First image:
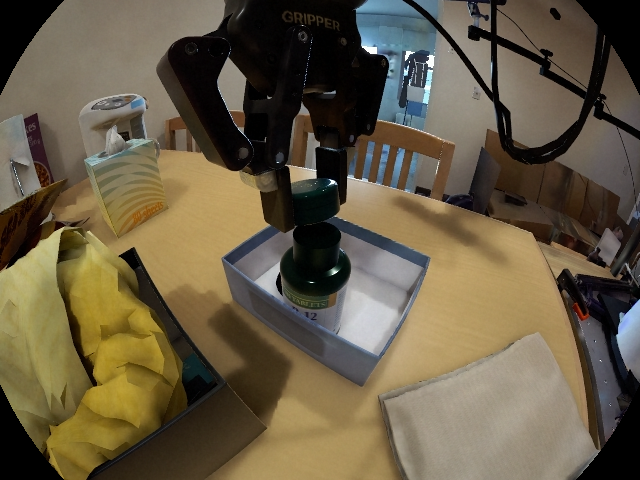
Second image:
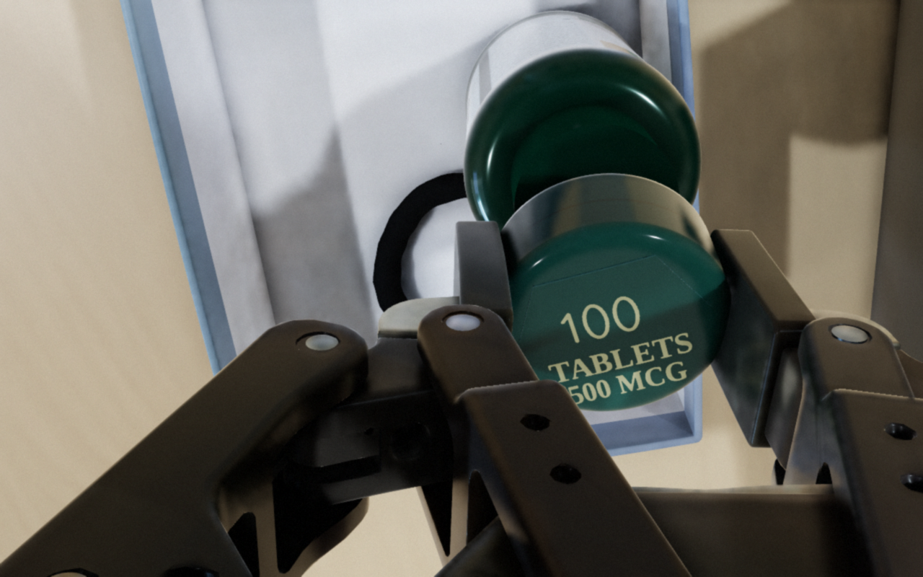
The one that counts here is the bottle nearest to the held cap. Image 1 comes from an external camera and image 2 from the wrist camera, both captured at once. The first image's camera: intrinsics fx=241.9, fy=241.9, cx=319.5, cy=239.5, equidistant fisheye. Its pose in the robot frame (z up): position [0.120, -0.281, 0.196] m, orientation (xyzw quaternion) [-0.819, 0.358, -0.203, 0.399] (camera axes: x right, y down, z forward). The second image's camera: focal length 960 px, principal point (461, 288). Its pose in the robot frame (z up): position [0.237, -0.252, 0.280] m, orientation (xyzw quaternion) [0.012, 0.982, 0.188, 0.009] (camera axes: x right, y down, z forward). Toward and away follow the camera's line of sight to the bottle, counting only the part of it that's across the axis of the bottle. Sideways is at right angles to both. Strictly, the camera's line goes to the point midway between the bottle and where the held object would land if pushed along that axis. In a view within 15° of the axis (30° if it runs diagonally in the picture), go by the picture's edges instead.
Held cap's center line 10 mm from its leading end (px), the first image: (306, 198)

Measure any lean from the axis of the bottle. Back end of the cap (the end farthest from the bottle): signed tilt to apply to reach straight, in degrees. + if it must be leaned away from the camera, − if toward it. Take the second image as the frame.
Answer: -14°

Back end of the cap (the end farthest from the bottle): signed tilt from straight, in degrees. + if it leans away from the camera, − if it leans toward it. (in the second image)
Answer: 14°
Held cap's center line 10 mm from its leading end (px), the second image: (606, 301)
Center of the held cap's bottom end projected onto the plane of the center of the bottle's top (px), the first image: (308, 228)

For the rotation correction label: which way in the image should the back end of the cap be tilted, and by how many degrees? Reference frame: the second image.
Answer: Right, 5°
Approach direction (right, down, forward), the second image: [0.01, -0.37, 0.93]
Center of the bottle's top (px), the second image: (596, 205)

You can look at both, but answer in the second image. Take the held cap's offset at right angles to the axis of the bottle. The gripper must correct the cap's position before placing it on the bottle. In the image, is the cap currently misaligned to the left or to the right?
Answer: To the left
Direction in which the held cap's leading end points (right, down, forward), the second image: [0.00, -0.60, 0.80]
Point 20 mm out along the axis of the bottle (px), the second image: (610, 240)
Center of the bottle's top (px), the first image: (317, 233)
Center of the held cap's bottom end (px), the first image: (309, 213)
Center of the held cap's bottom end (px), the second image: (600, 267)
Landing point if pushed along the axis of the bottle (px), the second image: (592, 245)

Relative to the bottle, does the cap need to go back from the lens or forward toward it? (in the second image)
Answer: Forward toward the lens, 7 mm.

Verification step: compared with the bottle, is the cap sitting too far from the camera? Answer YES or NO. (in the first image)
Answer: YES

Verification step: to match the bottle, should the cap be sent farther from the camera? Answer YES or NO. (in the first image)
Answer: NO
